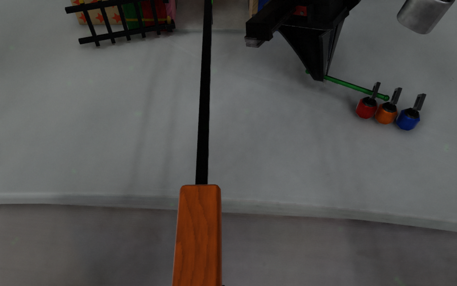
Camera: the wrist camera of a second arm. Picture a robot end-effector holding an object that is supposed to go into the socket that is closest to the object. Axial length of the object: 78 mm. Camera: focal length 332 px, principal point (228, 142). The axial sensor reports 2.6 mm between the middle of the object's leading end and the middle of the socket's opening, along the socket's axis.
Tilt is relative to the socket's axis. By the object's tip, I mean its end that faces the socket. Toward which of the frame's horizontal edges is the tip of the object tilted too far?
Toward the bottom edge
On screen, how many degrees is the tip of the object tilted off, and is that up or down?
4°, down
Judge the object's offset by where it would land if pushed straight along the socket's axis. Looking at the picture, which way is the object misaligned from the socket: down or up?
Down
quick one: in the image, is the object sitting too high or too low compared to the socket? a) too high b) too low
b
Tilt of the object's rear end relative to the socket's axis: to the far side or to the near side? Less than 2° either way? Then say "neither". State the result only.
far side
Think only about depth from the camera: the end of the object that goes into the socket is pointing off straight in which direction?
Toward the camera
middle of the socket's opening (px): (394, 95)
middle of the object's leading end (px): (389, 99)
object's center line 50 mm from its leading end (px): (333, 80)
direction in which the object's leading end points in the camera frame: [0.82, 0.40, -0.41]
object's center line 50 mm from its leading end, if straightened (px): (330, 83)
